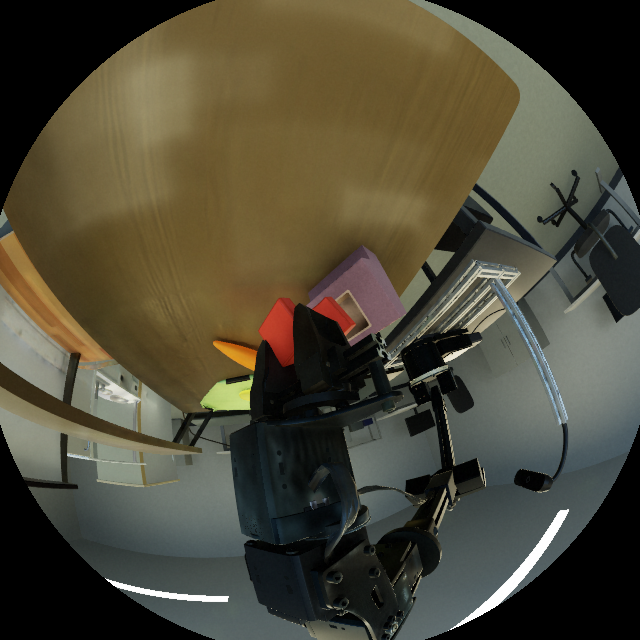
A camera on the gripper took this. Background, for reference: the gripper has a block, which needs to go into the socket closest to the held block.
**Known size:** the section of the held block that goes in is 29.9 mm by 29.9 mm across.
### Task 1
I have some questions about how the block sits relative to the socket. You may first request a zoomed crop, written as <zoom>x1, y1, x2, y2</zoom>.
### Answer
<zoom>230, 210, 410, 390</zoom>
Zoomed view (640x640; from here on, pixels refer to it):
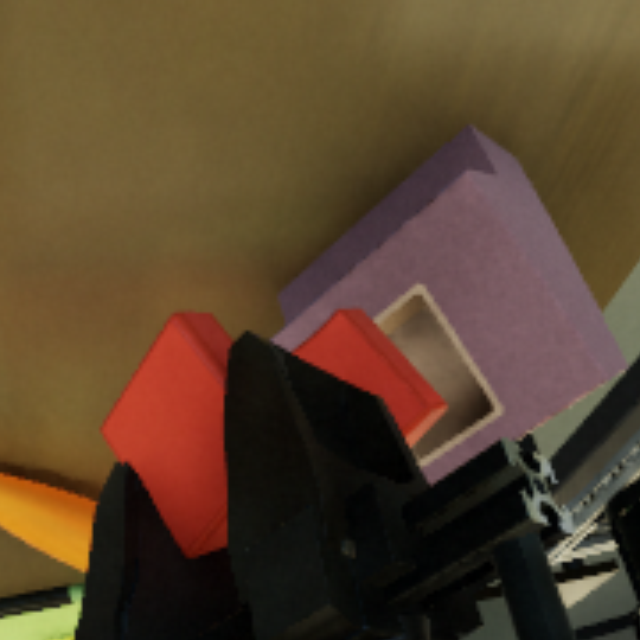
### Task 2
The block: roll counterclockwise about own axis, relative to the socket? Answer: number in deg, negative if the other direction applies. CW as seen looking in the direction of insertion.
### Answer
+12
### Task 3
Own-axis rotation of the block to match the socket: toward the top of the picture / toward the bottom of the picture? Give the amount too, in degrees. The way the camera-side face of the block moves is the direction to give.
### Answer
12° down
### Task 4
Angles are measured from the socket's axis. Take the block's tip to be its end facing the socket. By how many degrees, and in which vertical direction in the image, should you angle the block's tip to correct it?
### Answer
3° up
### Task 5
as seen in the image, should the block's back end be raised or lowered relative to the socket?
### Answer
it should be lowered.
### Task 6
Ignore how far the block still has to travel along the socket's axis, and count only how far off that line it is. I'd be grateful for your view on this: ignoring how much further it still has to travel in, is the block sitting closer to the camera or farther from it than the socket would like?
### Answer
closer
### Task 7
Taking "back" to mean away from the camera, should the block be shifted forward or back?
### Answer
back
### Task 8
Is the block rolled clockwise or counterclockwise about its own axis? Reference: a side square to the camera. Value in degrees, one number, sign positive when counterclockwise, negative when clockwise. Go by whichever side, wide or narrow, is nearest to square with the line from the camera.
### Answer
+33
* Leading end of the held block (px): [365, 401]
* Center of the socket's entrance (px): [406, 386]
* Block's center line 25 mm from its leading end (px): [297, 416]
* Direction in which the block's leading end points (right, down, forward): [0.57, -0.10, 0.81]
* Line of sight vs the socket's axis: 29°
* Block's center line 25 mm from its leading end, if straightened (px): [300, 423]
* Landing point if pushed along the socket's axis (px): [419, 383]
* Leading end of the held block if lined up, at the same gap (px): [351, 405]
